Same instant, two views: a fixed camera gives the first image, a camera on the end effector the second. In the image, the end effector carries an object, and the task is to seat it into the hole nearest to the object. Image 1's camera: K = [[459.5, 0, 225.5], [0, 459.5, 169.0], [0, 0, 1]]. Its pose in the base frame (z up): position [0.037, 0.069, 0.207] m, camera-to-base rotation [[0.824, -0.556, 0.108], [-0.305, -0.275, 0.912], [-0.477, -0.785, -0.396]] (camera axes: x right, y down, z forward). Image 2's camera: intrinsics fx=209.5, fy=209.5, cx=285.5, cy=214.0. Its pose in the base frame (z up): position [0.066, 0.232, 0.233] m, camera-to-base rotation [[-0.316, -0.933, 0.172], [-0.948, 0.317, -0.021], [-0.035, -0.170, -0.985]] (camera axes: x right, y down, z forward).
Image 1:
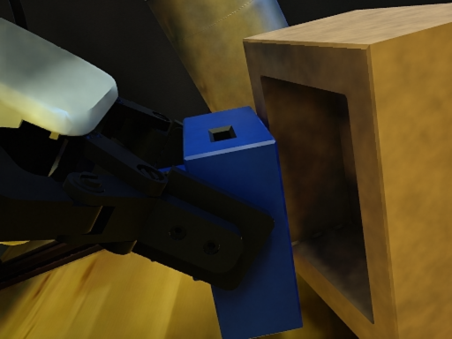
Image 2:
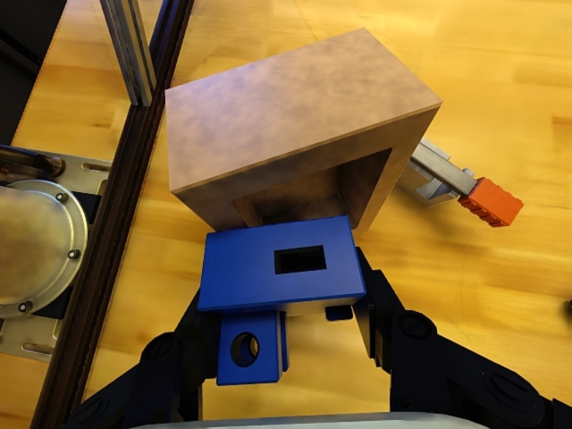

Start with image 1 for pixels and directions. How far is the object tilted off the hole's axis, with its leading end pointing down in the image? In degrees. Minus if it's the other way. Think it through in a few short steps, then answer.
Leading end at (275,207)
10 mm back along its center line: (252,212)
If it were straight, that would be at (253,215)
The difference has a component of 3.2 px up in the image
At about 2.38 px/mm, that's 3.2 / 2.38 = 1.3 mm
Its back end leans asin(1.3 / 10) = 7° that way, so its leading end points down in the image
=> 7
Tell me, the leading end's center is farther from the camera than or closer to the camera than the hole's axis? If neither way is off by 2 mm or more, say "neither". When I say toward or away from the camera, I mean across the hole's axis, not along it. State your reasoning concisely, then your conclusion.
Image 1: leading end at (275,207), hole at (311,188)
Image 2: leading end at (287,252), hole at (313,219)
Let g be the gap along the axis, d the offset away from image 1's camera, and s the offset downward in image 1
s ≈ 2.4 mm
In image 1 it looks 17.3 mm out along the axis: 0.93 g + 0.38 d = 17.3
In image 2 it looks -21.6 mm across the axis (right is positive): -0.95 d + 0.32 s = -21.6
Solving: g = 9.0 mm, d = 23.5 mm
=> Farther
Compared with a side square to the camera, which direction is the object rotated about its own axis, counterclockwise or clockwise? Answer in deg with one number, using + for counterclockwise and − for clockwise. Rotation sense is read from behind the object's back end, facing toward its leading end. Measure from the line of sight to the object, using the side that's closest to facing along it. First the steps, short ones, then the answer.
Across its leading end, its midline runs from (261,119) to (286,285)
Square to the camera, that would run from (256,119) to (294,299)
So it's rolled about 25° clockwise
=> -25
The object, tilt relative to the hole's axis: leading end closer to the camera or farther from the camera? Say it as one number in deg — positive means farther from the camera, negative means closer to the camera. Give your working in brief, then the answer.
If it were straight, the object would be seen about 73° from end-on
It's seen about 83° from end-on
Its back end leans 83 - 73 = 10° farther from the camera, so its leading end points closer to the camera
=> -10
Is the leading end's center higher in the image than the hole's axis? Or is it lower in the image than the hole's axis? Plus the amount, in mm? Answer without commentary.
Lower, 2.4 mm
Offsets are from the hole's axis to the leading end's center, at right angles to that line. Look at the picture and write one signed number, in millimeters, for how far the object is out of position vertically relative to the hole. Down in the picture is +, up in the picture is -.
+2.4 mm
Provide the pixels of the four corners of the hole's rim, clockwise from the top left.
(259,74), (346,94), (374,326), (291,244)
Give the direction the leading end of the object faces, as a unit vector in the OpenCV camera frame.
[0.98, -0.19, 0.03]
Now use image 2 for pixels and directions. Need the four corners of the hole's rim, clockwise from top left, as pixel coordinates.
(229,201), (393,146), (356,228), (271,257)
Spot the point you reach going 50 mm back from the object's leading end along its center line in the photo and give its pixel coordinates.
(294,353)
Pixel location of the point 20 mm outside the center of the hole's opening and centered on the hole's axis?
(327,252)
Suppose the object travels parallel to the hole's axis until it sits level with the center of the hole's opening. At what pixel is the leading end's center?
(282,238)
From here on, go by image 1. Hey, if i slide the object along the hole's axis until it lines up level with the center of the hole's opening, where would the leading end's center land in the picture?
(294,201)
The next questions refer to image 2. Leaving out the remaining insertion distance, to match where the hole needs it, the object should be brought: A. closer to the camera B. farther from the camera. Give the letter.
A
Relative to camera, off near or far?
Far
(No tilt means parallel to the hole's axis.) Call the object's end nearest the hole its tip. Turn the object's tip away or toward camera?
toward
